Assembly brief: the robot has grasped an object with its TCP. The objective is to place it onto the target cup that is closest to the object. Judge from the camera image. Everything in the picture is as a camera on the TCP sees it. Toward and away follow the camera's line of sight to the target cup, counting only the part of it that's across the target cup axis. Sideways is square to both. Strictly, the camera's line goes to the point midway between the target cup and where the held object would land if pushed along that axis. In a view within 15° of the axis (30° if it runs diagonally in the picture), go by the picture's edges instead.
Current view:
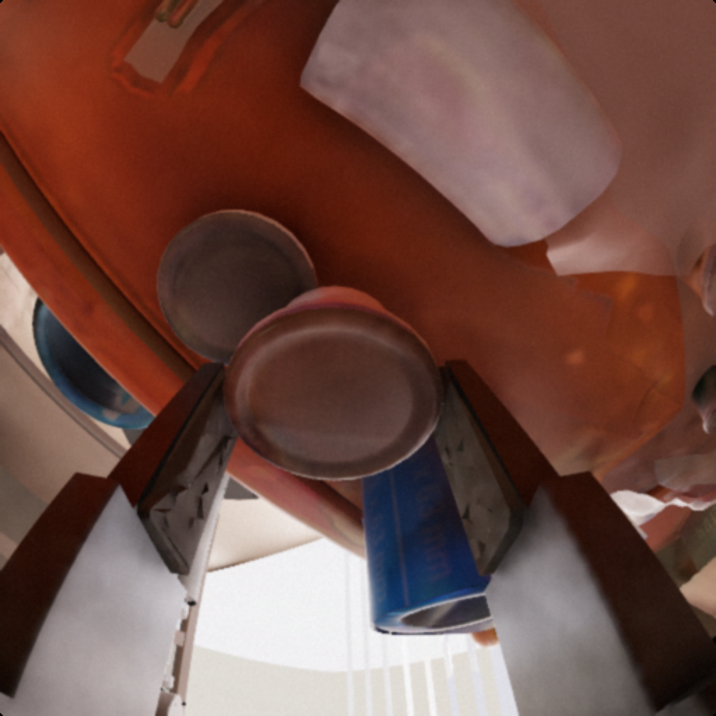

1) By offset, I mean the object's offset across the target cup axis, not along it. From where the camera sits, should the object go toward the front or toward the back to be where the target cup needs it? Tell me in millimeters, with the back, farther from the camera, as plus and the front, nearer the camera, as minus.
-2.0 mm

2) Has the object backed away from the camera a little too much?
Yes

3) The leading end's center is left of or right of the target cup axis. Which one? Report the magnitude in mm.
27.1 mm right

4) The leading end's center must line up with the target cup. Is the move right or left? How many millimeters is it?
27.1 mm left

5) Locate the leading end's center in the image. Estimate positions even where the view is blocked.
(334, 343)

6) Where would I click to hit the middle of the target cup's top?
(231, 299)

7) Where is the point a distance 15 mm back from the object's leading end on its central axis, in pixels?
(333, 379)

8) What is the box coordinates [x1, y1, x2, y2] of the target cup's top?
[155, 213, 316, 370]

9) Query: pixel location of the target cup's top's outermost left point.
(155, 275)

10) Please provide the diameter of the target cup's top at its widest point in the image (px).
167

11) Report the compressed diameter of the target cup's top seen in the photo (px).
150

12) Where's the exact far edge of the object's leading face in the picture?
(315, 389)

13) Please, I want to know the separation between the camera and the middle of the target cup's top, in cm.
8.4 cm

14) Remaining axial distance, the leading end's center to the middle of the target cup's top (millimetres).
1.3 mm

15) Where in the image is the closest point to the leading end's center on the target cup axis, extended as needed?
(229, 301)

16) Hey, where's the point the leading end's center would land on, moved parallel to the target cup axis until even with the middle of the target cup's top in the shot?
(335, 340)
